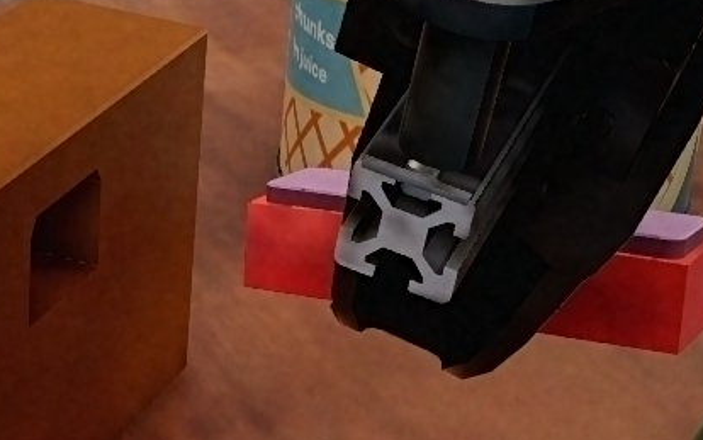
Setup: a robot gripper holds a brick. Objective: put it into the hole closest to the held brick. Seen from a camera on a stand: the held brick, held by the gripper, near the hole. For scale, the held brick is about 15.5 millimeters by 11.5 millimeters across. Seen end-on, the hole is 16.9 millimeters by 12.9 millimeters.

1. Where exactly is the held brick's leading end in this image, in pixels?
[274, 223]
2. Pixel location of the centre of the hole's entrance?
[65, 245]
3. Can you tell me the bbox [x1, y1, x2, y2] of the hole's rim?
[28, 164, 101, 328]
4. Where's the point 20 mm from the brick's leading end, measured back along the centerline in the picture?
[444, 247]
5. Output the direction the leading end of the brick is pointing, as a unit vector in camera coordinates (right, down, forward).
[-0.89, -0.16, 0.42]
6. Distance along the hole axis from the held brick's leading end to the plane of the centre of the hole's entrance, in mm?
20 mm
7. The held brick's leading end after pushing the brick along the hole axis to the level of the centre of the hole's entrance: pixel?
[117, 185]
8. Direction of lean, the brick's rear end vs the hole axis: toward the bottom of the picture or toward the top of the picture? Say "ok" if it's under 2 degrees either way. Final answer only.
Up
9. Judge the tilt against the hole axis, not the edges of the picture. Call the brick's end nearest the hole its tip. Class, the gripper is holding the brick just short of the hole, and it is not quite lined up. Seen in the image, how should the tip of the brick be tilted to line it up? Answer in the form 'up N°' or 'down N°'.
up 5°
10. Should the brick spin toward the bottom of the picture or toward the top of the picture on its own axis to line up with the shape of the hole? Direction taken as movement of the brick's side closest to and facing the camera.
Down
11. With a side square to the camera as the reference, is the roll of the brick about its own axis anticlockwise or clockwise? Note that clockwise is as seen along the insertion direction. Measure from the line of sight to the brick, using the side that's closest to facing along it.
Anticlockwise
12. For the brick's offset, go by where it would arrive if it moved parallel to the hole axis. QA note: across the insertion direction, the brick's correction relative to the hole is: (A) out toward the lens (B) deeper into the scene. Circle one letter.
A
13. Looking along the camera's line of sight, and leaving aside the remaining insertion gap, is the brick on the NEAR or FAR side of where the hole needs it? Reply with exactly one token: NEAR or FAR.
FAR
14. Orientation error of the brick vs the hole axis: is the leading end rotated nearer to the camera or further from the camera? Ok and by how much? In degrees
5 degrees further
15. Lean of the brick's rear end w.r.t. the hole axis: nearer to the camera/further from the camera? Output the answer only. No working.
Nearer
